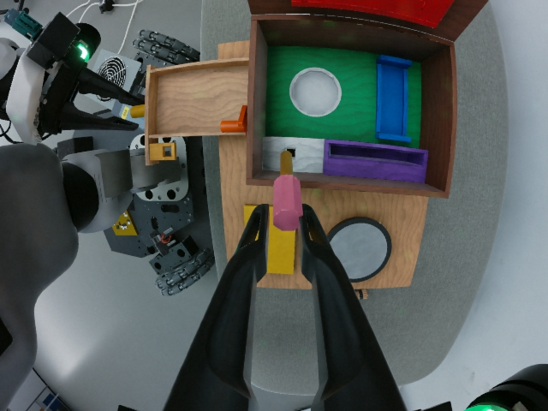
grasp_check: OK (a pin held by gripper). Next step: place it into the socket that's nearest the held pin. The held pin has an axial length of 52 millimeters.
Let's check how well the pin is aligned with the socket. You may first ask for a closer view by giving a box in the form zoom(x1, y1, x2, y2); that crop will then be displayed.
zoom(240, 130, 340, 230)
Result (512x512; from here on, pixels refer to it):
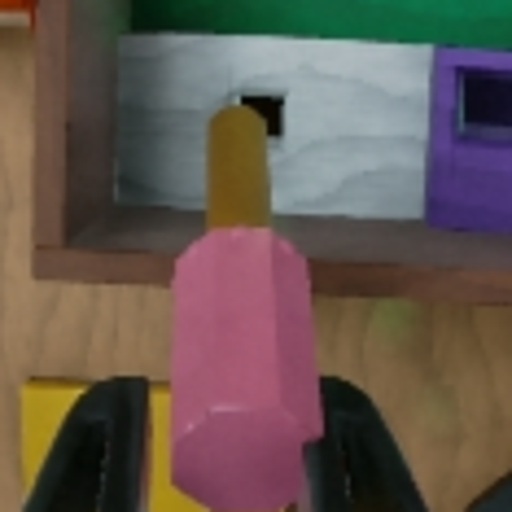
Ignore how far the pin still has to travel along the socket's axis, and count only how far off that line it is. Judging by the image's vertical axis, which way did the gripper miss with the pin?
Up
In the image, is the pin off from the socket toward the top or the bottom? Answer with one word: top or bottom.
top
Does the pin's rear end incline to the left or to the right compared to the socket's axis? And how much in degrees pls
right, 4°
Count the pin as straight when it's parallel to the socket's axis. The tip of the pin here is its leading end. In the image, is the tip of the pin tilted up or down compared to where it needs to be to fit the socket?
up
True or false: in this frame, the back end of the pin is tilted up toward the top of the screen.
False
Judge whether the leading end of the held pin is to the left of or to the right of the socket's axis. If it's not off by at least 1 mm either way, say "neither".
neither
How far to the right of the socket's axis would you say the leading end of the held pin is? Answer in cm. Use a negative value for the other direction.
-0.05
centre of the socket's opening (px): (258, 121)
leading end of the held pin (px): (236, 117)
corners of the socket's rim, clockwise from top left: (229, 91), (288, 93), (286, 151), (227, 149)
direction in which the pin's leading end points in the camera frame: [0.03, -0.65, 0.76]
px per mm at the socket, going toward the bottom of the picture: 7.1
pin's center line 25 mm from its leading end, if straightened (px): (218, 135)
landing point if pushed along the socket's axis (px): (254, 99)
